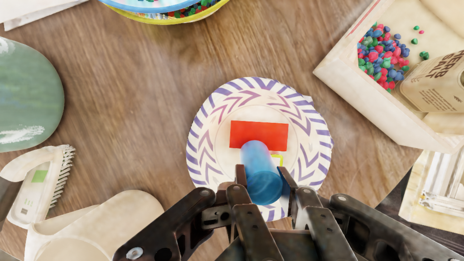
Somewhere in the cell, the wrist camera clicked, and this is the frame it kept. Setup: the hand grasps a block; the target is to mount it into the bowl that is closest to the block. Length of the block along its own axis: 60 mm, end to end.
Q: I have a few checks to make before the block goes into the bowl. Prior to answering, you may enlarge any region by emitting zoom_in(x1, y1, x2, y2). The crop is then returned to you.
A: zoom_in(100, 0, 360, 260)
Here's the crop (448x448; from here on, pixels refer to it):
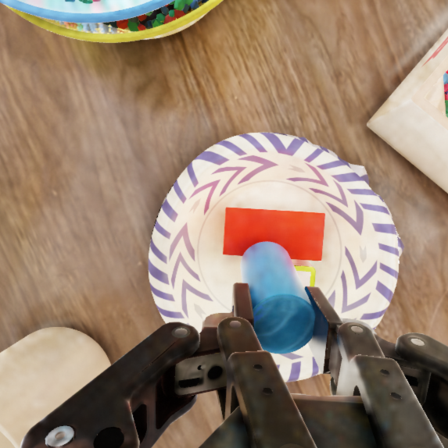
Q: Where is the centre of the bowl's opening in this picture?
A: [269, 262]
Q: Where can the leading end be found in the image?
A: [265, 264]
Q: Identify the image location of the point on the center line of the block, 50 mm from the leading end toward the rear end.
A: [278, 312]
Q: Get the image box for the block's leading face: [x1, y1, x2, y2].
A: [240, 241, 290, 287]
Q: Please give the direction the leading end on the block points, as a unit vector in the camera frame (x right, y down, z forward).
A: [-0.01, -0.31, 0.95]
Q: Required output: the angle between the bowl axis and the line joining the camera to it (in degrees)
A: 11.3°
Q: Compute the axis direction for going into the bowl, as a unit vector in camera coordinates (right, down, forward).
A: [0.05, -0.08, 1.00]
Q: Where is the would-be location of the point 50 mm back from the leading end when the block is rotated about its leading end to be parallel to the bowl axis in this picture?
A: [272, 286]
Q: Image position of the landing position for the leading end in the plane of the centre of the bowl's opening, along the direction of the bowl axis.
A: [265, 263]
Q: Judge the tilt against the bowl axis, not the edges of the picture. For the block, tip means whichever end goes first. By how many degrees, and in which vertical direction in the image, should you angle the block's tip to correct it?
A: 14.0° down
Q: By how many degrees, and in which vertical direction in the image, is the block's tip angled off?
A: 14.0° up
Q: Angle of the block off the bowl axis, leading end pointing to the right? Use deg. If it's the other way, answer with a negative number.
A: -3.3
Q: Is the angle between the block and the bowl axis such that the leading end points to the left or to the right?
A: Left
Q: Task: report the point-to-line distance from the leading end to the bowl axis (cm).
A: 0.3 cm
